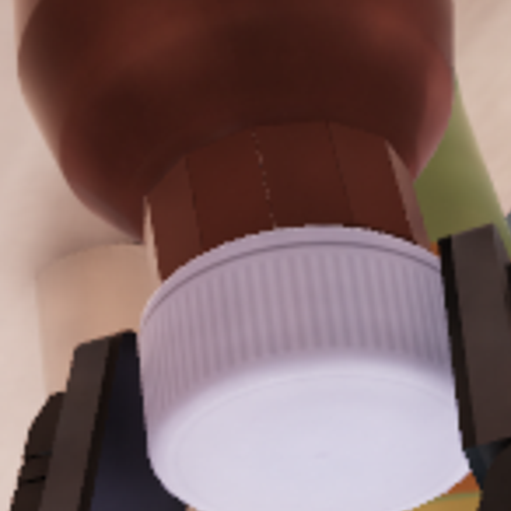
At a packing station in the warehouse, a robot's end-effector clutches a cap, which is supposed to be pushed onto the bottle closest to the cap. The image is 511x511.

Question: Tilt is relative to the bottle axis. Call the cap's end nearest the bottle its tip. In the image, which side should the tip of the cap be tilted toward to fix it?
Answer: Left
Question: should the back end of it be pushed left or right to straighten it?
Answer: right
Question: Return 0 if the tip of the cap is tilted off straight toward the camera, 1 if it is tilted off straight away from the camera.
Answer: 1
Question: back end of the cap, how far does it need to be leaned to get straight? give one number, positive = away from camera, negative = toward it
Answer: +5°
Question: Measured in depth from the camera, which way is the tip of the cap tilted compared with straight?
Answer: Away from the camera
